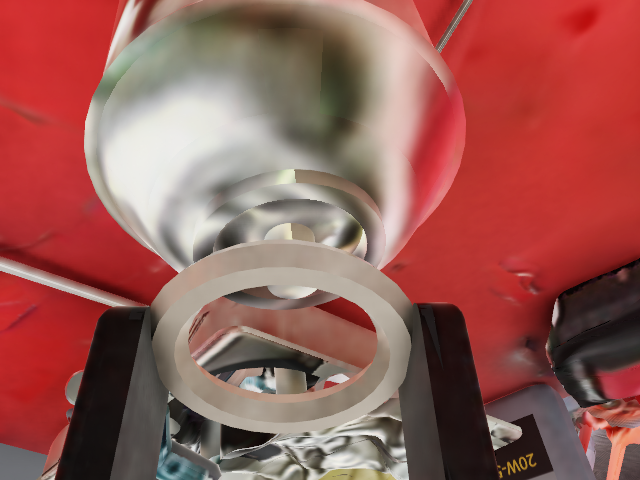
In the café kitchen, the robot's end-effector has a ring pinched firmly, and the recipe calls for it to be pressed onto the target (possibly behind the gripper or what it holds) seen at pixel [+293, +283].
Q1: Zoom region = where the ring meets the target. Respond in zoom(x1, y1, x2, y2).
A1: zoom(70, 120, 430, 480)
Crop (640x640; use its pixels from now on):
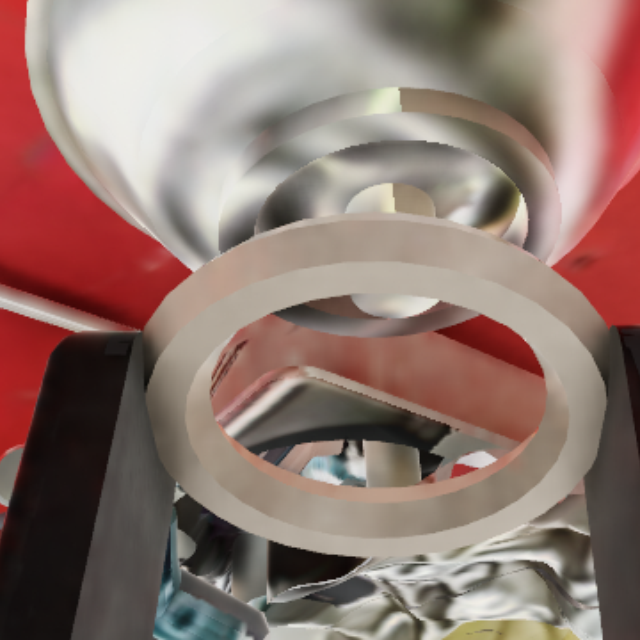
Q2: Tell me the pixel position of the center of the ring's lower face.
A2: (380, 379)
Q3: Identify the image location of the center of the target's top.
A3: (398, 289)
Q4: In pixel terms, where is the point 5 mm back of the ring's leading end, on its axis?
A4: (379, 424)
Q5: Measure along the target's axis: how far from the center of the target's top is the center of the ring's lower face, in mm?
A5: 3.5 mm
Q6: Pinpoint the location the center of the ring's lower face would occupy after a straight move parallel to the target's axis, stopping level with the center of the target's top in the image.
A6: (377, 345)
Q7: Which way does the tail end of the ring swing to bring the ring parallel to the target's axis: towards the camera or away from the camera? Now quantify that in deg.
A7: Away, 9°
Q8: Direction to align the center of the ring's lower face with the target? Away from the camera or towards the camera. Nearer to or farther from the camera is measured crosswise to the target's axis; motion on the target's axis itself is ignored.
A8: Towards
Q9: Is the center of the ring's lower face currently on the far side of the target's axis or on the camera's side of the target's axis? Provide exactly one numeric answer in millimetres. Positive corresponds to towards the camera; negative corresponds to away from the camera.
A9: -7.9
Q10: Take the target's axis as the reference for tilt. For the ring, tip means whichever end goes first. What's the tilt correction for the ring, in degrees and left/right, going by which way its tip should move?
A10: 5° left
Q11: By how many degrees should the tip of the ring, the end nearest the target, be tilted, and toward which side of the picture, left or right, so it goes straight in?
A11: 5° to the left
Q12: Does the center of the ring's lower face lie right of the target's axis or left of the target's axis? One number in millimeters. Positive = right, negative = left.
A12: -2.2
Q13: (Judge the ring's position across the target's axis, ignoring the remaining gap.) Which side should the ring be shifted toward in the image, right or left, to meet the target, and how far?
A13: Right, 2.2 mm
